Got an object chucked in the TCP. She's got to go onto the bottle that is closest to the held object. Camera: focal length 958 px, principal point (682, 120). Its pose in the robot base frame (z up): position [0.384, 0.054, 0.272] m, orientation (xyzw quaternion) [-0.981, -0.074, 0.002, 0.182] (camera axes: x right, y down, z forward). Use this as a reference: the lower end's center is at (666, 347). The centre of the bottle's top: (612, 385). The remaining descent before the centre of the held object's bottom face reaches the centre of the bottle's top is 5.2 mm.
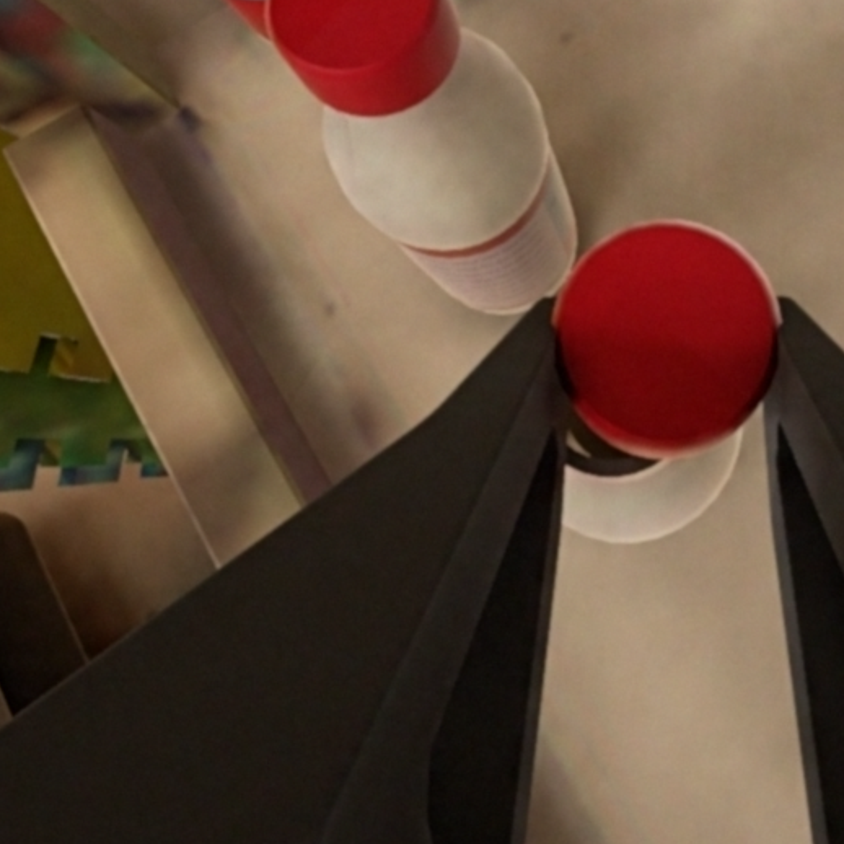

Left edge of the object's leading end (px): (559, 346)
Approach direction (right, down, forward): [-0.02, 0.36, 0.93]
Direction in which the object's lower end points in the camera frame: [-0.02, 0.35, 0.94]
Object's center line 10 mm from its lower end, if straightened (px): (666, 334)
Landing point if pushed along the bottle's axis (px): (665, 352)

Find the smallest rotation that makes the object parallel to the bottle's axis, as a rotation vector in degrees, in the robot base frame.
[0, 0, 0]

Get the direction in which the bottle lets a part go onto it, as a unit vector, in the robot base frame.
[0.00, 0.00, -1.00]

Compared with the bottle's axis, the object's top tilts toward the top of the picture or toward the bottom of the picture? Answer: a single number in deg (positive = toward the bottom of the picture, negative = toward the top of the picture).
0.2

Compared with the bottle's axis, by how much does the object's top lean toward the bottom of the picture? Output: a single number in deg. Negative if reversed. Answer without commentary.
0.2

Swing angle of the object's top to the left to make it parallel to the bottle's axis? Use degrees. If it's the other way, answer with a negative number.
0.0

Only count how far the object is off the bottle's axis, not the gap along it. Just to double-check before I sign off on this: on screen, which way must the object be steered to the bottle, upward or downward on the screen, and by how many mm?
Downward, 4 mm

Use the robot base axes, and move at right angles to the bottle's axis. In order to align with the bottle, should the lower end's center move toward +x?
No

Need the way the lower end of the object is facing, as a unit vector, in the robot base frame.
[0.00, 0.00, -1.00]
